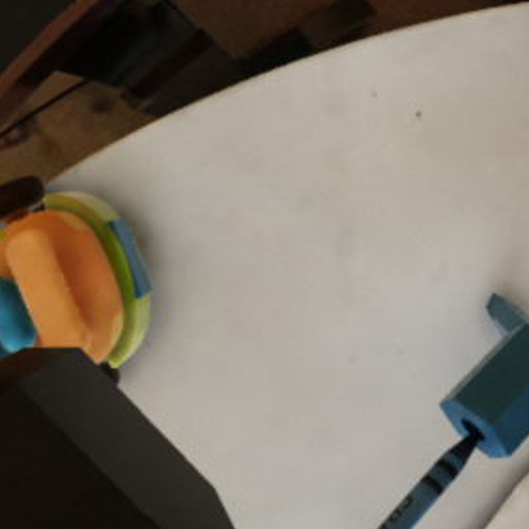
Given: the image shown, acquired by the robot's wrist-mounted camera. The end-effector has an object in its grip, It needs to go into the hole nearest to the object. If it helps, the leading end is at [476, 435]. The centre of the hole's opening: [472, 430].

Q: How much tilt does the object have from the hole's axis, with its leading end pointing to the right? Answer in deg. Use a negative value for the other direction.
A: -1
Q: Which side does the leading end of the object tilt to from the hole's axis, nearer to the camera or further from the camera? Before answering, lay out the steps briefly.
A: If it were straight, the object would be seen about 72° from end-on
It's seen about 61° from end-on
Its back end leans 72 - 61 = 11° nearer to the camera, so its leading end points further from the camera
=> Further
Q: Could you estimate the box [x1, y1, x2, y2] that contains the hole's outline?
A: [460, 418, 485, 441]
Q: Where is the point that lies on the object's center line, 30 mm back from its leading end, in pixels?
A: [419, 500]
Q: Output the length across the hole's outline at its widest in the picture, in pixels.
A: 32 px
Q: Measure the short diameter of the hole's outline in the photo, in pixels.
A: 10 px
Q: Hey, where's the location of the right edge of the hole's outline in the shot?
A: [484, 440]
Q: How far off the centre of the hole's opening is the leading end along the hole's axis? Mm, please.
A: 0.4 mm
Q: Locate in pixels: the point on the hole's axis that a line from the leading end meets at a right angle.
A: [472, 431]
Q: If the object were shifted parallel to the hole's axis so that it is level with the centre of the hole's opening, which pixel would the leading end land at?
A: [477, 434]
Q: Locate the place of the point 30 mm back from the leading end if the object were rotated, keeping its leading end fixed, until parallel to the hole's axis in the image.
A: [413, 502]
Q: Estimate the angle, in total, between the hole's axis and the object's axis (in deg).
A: 11 degrees
